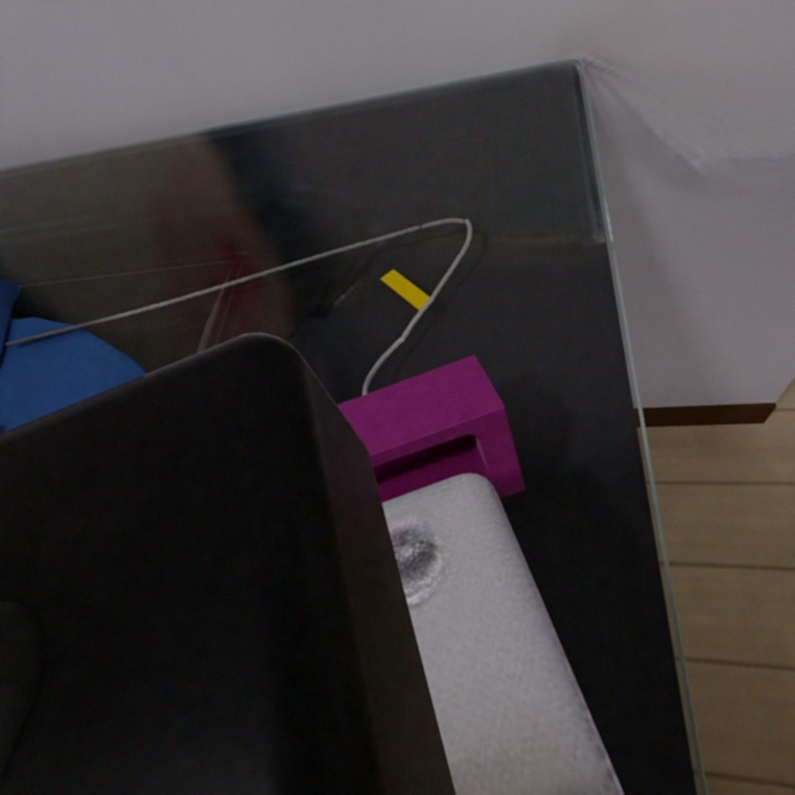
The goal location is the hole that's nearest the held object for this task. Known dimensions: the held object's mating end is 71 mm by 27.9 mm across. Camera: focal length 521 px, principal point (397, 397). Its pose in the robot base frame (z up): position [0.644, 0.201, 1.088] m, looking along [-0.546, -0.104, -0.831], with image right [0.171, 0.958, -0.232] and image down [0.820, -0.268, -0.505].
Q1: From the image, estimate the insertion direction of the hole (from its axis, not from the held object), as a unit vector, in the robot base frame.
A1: [-0.92, -0.09, -0.38]
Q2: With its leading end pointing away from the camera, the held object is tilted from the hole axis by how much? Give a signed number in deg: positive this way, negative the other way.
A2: -5
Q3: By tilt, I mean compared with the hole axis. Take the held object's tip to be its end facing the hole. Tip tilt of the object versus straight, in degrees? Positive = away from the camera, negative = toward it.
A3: -5°
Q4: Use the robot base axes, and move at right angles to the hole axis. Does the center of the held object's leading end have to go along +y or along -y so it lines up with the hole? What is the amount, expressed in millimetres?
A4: 2 mm +y
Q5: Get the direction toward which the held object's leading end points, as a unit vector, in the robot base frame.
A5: [-0.95, -0.08, -0.30]
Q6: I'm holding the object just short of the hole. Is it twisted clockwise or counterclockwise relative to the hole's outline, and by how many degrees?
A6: Counterclockwise, 2 degrees.
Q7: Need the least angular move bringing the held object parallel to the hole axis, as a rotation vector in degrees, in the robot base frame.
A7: [0, -5, 1]
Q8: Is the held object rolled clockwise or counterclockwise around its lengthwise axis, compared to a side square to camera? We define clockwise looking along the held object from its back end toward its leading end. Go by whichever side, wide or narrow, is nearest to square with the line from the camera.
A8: counterclockwise
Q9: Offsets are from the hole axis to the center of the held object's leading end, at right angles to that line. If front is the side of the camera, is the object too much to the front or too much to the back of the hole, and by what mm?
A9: Too much to the front, 16 mm.
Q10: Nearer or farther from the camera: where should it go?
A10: farther
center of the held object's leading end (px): (407, 511)
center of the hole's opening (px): (408, 482)
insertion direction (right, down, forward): [-0.15, -0.54, 0.83]
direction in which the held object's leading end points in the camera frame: [-0.17, -0.61, 0.78]
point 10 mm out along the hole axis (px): (411, 497)
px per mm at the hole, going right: 2.1
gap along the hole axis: 33 mm
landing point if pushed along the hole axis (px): (395, 459)
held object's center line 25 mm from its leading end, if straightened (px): (419, 561)
